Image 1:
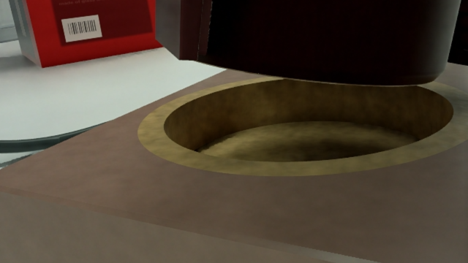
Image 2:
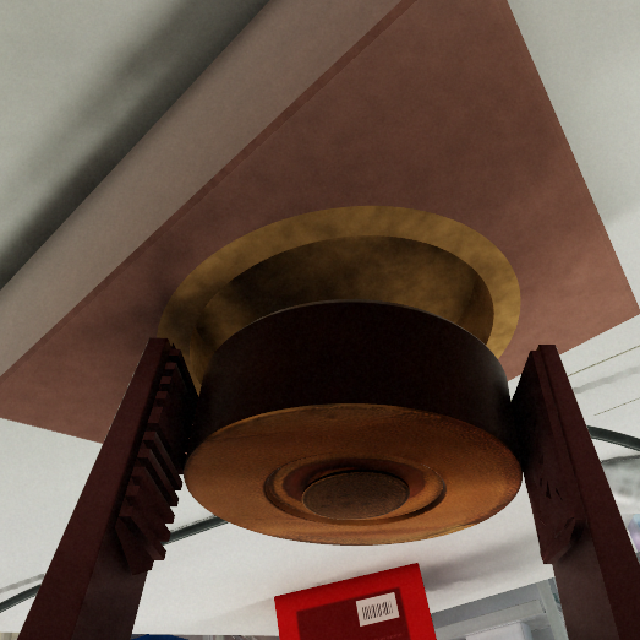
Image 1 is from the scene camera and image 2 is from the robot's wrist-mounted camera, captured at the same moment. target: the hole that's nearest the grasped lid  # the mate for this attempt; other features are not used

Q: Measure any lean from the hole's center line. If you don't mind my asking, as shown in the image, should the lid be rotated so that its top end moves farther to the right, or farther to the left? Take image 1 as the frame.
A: Its top end should move 11° farther to the left.
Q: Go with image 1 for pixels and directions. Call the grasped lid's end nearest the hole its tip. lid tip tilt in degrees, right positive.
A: -11
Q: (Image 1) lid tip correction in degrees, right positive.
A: 11
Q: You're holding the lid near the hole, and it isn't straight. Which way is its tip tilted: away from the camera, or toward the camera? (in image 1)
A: toward
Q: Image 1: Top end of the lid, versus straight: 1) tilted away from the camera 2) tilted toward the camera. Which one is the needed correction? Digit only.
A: 2
